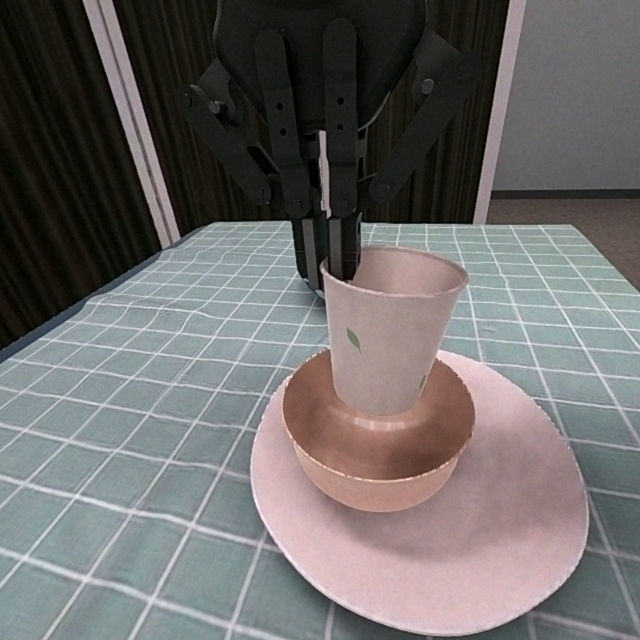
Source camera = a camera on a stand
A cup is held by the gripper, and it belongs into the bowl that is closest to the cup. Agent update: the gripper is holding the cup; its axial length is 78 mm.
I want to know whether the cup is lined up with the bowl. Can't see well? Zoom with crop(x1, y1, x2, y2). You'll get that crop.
crop(190, 230, 510, 550)
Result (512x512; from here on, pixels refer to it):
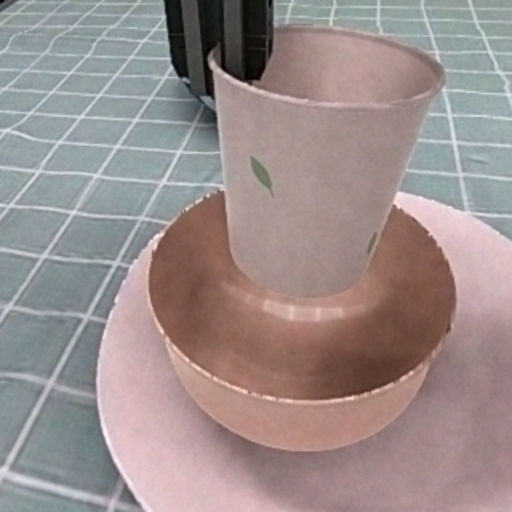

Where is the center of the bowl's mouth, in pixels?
[295, 265]

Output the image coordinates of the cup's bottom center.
[297, 253]

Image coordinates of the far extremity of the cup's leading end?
[297, 214]

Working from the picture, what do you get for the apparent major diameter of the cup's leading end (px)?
137 px

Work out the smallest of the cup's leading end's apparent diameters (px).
85 px

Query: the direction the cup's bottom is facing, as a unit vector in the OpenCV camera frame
[-0.03, 0.88, 0.47]

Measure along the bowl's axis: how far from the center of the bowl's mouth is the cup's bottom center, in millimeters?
7 mm

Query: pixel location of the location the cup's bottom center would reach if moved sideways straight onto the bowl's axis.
[295, 251]

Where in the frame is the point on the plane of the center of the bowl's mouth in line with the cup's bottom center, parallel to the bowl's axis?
[297, 266]

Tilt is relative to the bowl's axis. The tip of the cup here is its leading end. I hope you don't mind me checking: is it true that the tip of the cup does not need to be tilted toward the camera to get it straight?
Yes

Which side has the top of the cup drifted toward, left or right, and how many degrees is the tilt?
Right, 5°

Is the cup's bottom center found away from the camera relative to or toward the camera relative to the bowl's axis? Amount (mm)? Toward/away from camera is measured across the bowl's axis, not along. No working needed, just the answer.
Toward, 1 mm

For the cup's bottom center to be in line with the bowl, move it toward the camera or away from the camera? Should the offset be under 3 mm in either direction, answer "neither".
neither
